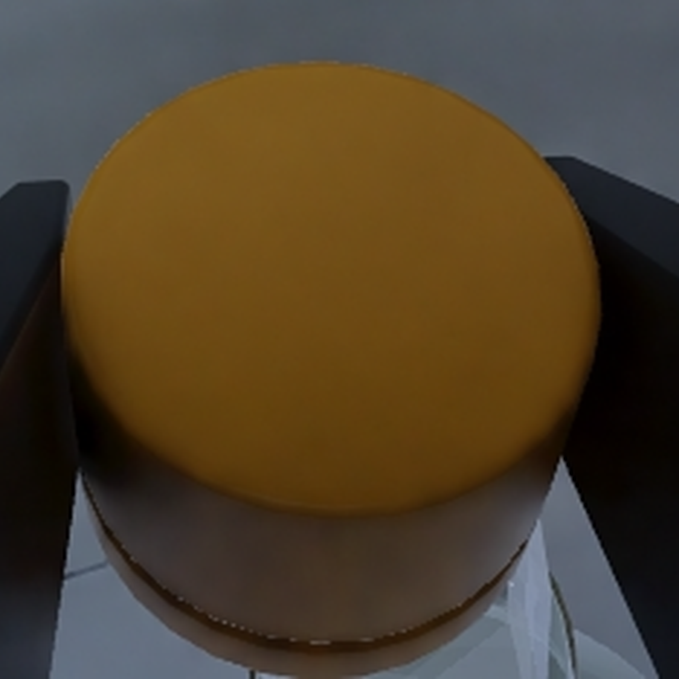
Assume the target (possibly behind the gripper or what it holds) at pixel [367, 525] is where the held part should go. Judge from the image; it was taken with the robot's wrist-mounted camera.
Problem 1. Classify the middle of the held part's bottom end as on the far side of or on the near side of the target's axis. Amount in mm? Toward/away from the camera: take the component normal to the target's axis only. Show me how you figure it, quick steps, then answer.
Lower end at (306, 449), target at (367, 525)
Gap along the axis ≈ 17.3 mm
Pushed straight on, it lands at (345, 553)
Its miss has a component of 19.0 px to the near side
Scale that way ≈ 11.42 px/mm
Offset = 19.0 / 11.42 = 1.7 mm
Final answer: 1.7 mm to the near side
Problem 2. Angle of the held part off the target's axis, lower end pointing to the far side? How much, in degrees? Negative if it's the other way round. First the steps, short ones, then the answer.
Lower end at (306, 449)
20 mm back along its center line: (322, 305)
If it were straight, that would be at (249, 295)
The difference has a component of 28.1 px to the near side
At about 12.71 px/mm, that's 28.1 / 12.71 = 2.2 mm
Its back end leans asin(2.2 / 20) = 6° that way, so its lower end points to the far side
Final answer: +6
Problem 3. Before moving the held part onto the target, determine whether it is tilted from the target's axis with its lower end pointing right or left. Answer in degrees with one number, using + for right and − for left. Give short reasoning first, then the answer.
Lower end at (306, 449)
20 mm back along its center line: (322, 305)
If it were straight, that would be at (249, 295)
The difference has a component of 65.6 px right
At about 15.46 px/mm, that's 65.6 / 15.46 = 4.2 mm
Its back end leans asin(4.2 / 20) = 12° that way, so its lower end points left
Final answer: -12
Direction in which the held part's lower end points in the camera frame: [0.04, 0.67, 0.74]
